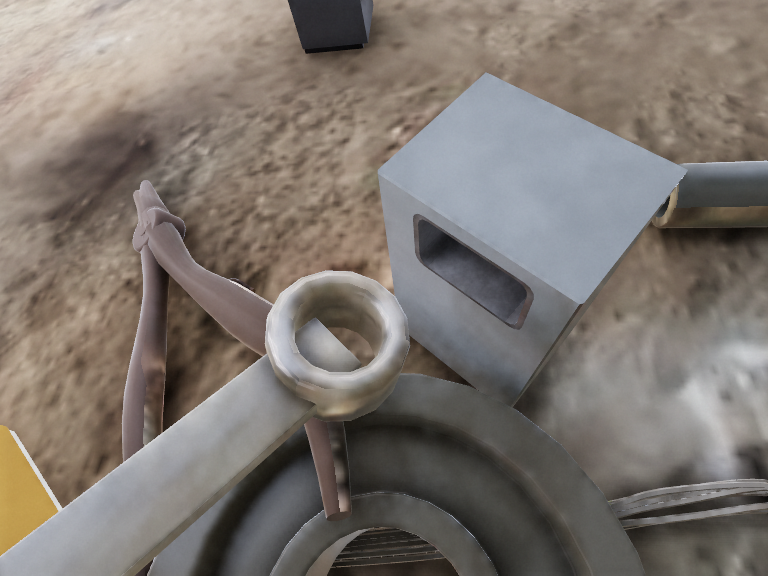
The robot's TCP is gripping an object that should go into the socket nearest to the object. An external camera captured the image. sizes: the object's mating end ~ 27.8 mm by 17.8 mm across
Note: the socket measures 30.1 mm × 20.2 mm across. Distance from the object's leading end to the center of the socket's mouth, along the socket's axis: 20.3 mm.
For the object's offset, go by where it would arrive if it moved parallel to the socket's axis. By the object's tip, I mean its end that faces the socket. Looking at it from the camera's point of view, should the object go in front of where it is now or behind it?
behind

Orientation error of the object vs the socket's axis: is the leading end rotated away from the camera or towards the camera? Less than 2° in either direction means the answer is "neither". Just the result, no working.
away

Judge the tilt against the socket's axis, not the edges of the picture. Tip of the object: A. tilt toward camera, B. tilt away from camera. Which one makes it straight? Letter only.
A

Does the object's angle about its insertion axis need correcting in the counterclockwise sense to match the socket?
Yes.

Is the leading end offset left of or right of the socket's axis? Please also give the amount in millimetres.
left, 8.7 mm

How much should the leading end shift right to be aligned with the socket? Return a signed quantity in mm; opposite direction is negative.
8.7

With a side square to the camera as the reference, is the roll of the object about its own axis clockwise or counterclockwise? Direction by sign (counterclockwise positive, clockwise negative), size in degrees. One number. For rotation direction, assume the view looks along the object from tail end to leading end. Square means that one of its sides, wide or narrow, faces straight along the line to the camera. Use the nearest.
16.3
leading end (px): [384, 306]
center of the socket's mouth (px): [467, 273]
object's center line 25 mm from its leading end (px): [296, 380]
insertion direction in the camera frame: [0.67, -0.68, 0.29]
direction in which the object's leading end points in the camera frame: [0.67, -0.56, 0.49]
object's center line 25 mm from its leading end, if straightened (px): [301, 391]
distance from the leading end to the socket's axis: 8.9 mm
